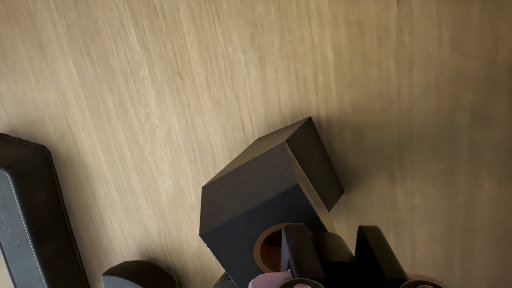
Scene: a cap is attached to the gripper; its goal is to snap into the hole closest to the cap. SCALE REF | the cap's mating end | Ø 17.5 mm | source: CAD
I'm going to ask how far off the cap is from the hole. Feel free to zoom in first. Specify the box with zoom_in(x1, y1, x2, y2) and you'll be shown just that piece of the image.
zoom_in(210, 48, 450, 288)
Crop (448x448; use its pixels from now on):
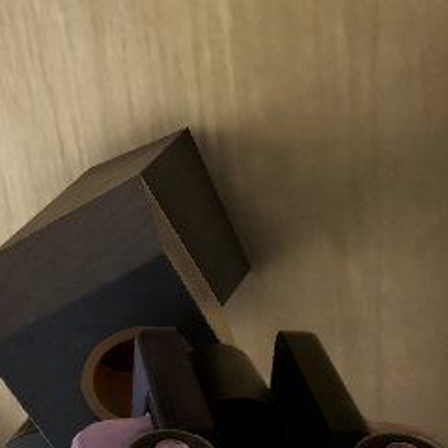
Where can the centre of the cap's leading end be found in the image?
(214, 382)
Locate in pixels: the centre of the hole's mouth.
(142, 379)
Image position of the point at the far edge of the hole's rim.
(153, 418)
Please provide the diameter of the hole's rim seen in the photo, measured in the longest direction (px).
99
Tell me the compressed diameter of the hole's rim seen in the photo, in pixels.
83
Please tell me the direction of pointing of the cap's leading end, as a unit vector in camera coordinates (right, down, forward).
[-0.04, -0.28, 0.96]
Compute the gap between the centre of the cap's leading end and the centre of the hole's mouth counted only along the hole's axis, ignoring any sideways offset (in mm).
7.8
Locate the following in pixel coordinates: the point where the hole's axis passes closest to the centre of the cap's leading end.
(147, 404)
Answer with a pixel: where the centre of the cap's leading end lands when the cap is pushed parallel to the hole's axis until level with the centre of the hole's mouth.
(206, 358)
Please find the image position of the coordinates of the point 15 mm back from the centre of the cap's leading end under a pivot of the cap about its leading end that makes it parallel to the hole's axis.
(231, 435)
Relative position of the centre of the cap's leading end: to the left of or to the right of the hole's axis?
Right
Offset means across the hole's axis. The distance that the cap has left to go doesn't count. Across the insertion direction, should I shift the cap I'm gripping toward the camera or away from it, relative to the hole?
I should shift it away from the camera.
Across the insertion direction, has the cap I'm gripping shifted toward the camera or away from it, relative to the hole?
It has shifted toward the camera.
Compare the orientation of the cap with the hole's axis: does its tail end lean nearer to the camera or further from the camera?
Nearer
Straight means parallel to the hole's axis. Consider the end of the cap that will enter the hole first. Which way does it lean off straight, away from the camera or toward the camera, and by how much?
Away from the camera, 6.6°
